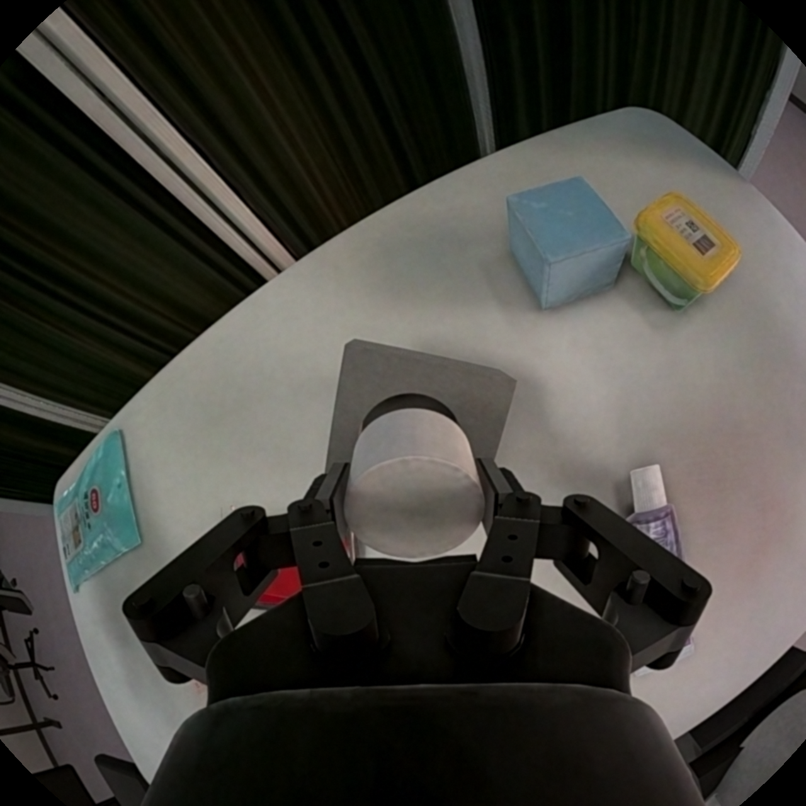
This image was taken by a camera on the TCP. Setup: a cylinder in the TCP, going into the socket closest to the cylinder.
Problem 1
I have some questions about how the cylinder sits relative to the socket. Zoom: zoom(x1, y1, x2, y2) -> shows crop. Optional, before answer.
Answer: zoom(310, 260, 580, 530)
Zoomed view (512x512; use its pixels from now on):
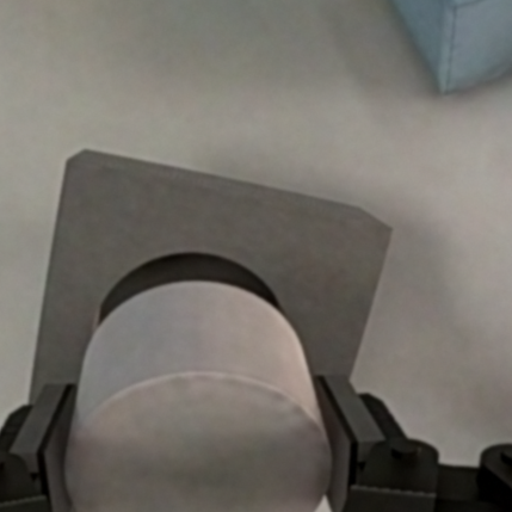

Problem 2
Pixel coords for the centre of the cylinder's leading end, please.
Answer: (194, 377)

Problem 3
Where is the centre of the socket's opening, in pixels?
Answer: (190, 349)

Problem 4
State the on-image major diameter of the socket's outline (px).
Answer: 199 px

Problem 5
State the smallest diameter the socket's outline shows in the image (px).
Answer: 185 px

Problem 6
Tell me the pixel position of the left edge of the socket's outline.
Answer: (91, 355)

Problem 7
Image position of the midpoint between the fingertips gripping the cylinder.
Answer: (196, 424)

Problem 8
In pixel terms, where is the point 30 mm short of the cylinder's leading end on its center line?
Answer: (197, 460)

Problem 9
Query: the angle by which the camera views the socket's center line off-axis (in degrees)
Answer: 21 degrees

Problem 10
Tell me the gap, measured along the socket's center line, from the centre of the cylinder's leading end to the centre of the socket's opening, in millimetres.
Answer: 34.3 mm

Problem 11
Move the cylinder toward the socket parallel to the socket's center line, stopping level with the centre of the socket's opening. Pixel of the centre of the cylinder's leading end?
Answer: (191, 330)

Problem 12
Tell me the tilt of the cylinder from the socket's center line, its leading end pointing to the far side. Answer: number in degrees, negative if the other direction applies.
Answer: -12

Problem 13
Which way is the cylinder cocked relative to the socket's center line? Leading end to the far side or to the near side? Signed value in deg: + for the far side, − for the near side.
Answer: -12

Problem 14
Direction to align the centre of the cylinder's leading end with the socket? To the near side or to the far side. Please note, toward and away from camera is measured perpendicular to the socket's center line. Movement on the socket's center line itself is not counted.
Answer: far side

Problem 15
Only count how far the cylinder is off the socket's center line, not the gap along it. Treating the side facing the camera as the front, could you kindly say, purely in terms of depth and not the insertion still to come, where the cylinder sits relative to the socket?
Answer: In front of it
